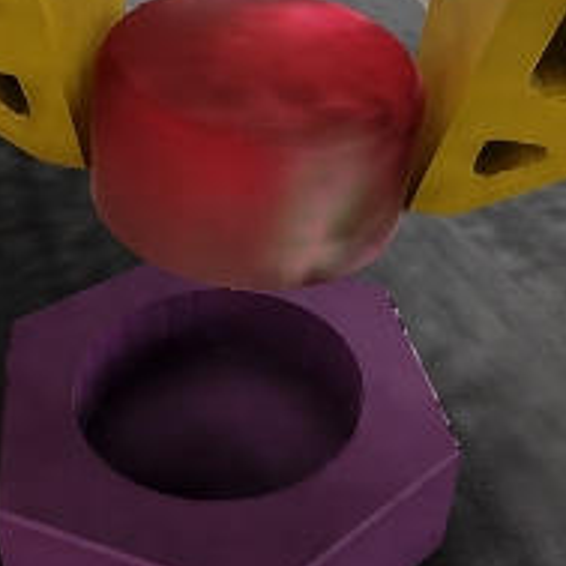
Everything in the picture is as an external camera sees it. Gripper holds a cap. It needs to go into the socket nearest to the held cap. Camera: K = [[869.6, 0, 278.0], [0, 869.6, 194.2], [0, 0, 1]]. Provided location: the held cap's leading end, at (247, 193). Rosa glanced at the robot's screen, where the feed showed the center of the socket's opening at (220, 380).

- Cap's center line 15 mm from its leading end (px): (264, 67)
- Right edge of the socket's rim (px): (363, 380)
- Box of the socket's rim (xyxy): [73, 289, 363, 500]
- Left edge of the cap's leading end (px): (92, 180)
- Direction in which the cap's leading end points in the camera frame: [-0.13, 0.80, 0.58]
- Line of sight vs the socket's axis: 45°
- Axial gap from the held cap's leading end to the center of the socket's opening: 24.7 mm
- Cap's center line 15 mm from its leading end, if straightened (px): (250, 63)
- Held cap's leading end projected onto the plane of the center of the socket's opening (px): (243, 365)
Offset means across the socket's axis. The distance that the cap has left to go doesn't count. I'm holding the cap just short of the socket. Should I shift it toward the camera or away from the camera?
I should shift it toward the camera.
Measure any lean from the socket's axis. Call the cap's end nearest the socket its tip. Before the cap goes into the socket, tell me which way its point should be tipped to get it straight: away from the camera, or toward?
Toward
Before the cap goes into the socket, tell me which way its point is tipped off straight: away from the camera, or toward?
Away
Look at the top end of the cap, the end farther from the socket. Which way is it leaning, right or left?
Right
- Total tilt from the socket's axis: 6°
